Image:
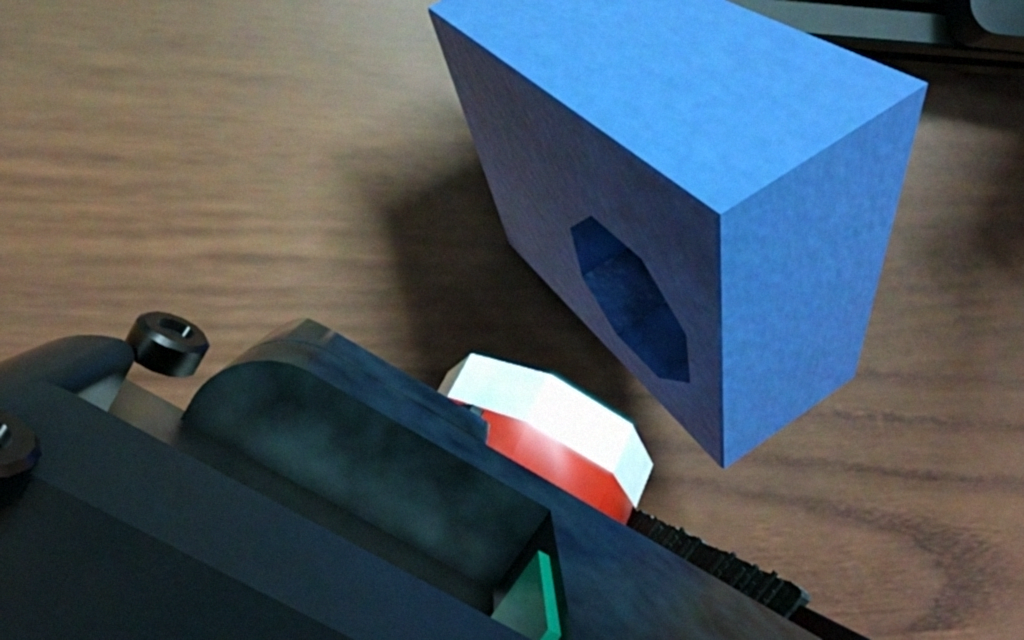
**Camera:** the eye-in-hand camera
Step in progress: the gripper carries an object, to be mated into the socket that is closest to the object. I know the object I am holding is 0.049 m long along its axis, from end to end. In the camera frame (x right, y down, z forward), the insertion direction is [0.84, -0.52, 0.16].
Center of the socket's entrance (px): [627, 302]
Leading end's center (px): [547, 415]
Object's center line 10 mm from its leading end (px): [525, 461]
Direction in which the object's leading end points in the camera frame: [0.43, -0.81, 0.39]
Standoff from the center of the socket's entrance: 30.6 mm
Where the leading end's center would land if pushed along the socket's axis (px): [673, 332]
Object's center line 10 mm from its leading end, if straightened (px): [504, 443]

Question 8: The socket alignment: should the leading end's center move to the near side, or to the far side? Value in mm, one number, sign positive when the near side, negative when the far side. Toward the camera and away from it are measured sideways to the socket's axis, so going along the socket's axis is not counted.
-14.0

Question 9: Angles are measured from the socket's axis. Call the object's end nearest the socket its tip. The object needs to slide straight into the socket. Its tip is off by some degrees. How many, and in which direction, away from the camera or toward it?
14 degrees, away from the camera.

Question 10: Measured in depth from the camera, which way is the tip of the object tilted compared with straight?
Away from the camera

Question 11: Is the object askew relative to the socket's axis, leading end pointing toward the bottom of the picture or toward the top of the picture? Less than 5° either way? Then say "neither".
Up

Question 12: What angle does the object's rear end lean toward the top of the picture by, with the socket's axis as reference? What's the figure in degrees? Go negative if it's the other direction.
-29
